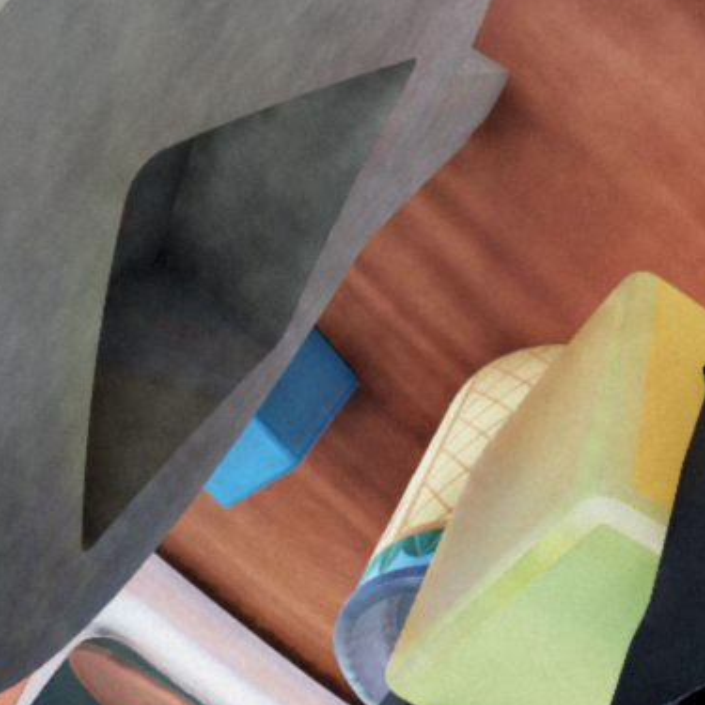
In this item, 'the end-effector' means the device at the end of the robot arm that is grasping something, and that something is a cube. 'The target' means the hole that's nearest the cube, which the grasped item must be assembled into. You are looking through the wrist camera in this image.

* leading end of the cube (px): [507, 467]
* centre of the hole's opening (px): [239, 290]
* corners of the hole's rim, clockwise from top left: [134, 162], [422, 55], [282, 340], [81, 560]
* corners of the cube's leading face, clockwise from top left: [637, 253], [590, 488], [370, 690], [470, 458]
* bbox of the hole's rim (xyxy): [81, 55, 422, 560]
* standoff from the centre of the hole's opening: 24.2 mm
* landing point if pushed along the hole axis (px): [245, 295]

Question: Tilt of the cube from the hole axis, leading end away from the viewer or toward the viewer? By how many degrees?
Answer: 1 degree toward

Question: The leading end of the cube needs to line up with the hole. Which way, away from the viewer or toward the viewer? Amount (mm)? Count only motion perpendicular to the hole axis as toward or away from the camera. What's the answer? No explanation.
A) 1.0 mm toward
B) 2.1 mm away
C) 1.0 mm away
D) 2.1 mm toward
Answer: D

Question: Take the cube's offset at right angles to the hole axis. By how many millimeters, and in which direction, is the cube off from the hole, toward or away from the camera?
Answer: 2.1 mm away from the camera
